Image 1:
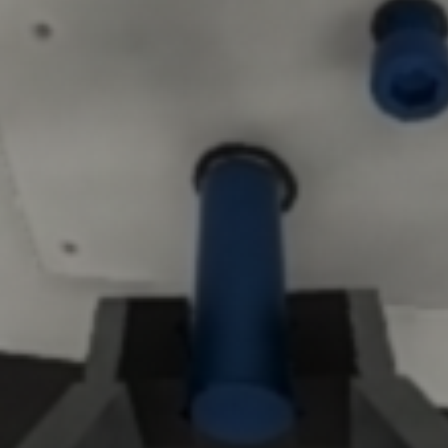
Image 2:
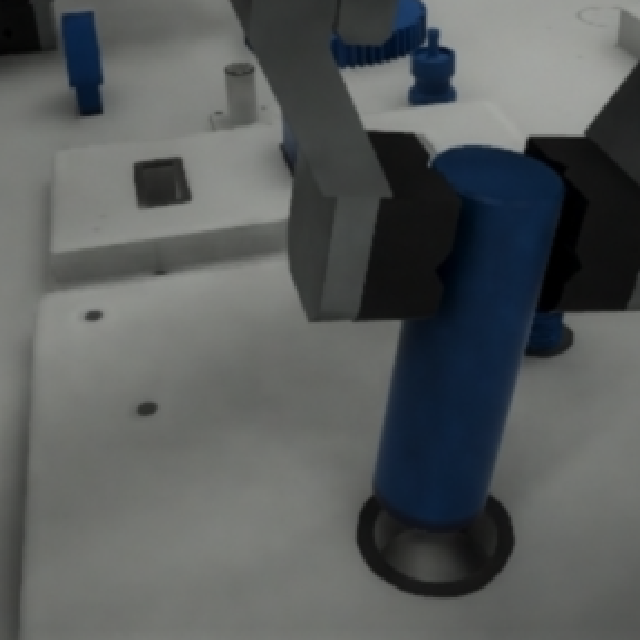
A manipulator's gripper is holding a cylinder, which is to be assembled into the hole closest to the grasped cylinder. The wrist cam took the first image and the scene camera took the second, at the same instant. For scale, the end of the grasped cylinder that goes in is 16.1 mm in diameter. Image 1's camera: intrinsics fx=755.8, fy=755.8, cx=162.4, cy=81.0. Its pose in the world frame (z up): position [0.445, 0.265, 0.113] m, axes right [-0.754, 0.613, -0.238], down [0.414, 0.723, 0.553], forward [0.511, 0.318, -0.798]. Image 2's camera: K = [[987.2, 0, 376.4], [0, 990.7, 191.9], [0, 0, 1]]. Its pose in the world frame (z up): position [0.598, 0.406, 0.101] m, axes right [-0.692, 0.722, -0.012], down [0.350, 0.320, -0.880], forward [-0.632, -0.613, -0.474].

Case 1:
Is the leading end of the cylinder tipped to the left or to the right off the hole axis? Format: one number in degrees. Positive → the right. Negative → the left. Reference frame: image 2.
-9

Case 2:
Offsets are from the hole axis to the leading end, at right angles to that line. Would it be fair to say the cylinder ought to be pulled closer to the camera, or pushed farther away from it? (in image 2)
pulled

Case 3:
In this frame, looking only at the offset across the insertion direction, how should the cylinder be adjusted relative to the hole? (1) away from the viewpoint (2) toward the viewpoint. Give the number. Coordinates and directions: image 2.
2

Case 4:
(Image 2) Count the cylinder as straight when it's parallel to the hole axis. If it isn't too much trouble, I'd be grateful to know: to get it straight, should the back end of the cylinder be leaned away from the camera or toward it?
Toward

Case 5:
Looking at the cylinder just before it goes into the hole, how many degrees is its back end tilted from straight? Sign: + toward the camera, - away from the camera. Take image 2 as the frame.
-3°
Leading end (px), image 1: [239, 187]
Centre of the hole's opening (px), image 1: [244, 185]
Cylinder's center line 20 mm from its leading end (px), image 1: [240, 261]
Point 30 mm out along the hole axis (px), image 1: [219, 297]
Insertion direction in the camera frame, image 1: [0.24, -0.55, 0.80]
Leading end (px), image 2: [428, 492]
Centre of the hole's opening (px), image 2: [435, 531]
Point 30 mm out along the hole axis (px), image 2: [439, 358]
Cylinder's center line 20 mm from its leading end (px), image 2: [453, 376]
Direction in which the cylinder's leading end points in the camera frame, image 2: [-0.14, 0.89, 0.43]
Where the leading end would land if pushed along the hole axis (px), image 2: [427, 515]
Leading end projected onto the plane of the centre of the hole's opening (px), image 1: [243, 173]

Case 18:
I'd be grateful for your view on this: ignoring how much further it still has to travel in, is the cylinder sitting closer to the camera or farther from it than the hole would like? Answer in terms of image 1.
closer

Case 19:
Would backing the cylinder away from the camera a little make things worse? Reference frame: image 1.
No

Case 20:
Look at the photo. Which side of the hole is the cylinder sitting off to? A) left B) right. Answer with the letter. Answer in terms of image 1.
A

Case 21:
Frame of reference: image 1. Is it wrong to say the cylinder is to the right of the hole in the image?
Yes

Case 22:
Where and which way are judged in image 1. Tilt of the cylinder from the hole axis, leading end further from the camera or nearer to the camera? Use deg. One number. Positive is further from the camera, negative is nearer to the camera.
2

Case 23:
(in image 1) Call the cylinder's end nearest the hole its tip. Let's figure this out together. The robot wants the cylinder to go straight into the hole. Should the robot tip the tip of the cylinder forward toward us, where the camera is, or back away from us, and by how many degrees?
Forward toward us, 2 degrees.
